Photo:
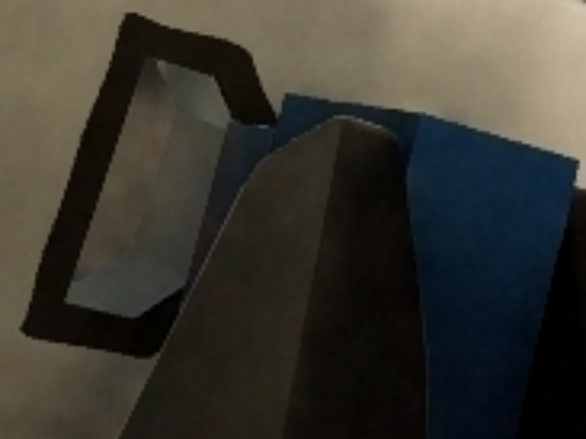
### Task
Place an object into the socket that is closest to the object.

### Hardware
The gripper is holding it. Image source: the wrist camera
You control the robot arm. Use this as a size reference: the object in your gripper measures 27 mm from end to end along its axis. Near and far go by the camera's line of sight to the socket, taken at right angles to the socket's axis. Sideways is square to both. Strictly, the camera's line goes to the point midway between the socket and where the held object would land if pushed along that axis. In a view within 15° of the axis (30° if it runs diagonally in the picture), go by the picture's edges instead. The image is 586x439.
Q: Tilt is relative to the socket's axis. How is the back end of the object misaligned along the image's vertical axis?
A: Tilted up
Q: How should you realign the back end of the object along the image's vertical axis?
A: Tilt it down
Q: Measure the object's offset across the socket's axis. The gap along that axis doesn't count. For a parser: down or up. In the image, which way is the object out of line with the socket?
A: down
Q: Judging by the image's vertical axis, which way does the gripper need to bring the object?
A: Up
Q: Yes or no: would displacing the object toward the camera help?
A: Yes
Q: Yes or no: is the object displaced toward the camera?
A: No
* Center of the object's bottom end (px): [246, 248]
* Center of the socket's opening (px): [163, 194]
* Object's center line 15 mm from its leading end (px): [357, 281]
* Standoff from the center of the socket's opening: 9.0 mm
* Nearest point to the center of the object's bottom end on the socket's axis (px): [219, 222]
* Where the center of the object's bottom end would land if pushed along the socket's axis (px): [190, 219]
